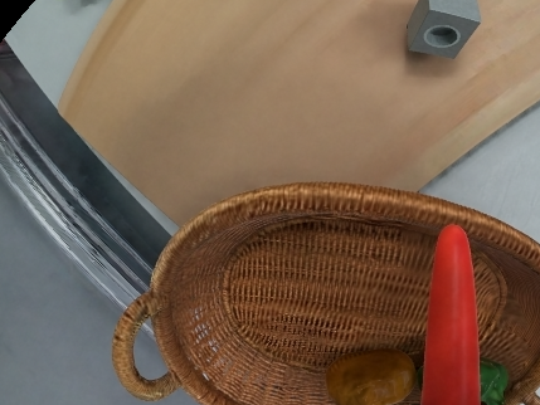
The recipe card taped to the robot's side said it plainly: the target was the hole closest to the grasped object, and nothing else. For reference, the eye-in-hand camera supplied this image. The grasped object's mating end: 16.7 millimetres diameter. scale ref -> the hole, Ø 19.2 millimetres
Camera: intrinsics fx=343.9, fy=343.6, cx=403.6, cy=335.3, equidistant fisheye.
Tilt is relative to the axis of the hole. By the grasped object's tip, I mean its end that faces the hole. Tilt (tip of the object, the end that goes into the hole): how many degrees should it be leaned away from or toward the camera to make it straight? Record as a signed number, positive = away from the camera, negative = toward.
9°
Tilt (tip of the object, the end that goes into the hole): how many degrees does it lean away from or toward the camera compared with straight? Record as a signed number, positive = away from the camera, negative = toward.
-9°
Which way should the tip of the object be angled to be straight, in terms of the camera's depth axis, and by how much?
Away from the camera, 9°
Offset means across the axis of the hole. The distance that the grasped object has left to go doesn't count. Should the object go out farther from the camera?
No
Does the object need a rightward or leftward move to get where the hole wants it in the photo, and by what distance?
Rightward, 1.8 mm
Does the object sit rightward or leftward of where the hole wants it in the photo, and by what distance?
Leftward, 1.8 mm
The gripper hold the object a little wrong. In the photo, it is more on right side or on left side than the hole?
Left side
